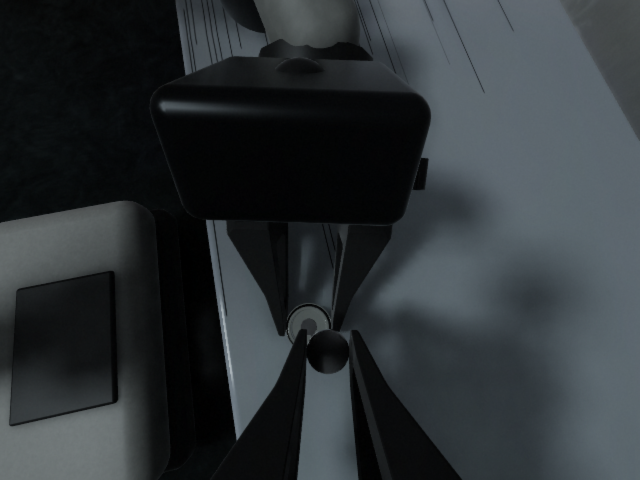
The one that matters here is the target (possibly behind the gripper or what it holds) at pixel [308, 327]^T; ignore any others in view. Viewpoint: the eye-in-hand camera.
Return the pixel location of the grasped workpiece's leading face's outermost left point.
(306, 350)
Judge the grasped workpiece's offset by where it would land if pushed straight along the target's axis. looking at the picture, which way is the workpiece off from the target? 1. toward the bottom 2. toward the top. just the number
1
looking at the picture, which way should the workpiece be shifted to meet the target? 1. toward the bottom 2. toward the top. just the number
2
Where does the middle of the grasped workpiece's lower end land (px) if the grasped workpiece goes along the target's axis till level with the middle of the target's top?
(325, 340)
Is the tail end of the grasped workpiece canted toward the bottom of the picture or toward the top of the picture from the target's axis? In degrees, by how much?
Hard to tell from this view: probably between 8 degrees up and 35 degrees down. A closer look or another angle would help.
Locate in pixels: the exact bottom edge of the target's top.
(308, 350)
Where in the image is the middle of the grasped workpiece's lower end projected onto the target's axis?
(306, 333)
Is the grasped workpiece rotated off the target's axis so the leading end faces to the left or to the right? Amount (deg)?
Hard to tell from this view: somewhere between 36 degrees left and 8 degrees right. A closer look or another angle would help.
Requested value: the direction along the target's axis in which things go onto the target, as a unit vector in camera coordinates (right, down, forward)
[-0.01, 0.24, 0.97]
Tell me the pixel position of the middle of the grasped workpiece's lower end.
(327, 350)
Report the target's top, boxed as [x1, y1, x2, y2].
[287, 306, 329, 349]
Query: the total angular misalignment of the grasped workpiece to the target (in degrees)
8 degrees
